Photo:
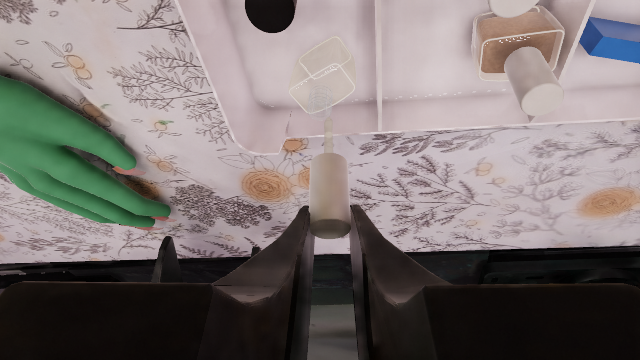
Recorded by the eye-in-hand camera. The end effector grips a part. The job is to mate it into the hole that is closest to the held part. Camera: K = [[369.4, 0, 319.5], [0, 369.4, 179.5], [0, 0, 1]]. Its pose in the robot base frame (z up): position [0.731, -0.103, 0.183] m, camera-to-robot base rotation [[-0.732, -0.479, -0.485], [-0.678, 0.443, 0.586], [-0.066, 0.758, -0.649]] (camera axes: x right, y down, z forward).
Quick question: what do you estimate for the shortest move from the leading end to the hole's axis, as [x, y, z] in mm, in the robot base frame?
[3.0, 3.2, 0.0]
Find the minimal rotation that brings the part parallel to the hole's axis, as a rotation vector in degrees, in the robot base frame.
[0, 5, 0]
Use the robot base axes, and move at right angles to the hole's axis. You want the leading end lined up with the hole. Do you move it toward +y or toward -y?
+y
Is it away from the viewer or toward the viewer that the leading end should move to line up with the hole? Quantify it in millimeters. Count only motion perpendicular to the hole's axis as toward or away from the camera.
away, 0.6 mm
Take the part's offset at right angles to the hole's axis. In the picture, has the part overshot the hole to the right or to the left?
It has overshot to the right.
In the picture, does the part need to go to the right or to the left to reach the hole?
It needs to go to the left.
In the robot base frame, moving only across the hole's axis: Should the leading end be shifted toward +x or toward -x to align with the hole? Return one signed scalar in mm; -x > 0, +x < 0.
-3.0
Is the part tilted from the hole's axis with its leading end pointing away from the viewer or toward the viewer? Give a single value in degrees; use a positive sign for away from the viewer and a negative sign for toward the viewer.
-3.3
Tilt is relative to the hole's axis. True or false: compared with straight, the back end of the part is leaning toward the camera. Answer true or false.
false
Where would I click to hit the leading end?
(328, 118)
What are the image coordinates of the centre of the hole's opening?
(319, 112)
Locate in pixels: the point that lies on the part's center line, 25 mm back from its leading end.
(328, 161)
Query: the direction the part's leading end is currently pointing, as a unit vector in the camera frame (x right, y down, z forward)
[0.00, -0.80, 0.60]
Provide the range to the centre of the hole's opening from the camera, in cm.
17.3 cm
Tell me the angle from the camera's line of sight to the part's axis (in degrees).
43.6 deg
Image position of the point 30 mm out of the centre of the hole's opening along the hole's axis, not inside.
(314, 159)
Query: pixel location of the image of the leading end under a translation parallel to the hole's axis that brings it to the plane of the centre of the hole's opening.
(328, 112)
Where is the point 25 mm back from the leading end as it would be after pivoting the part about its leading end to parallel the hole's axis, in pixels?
(325, 158)
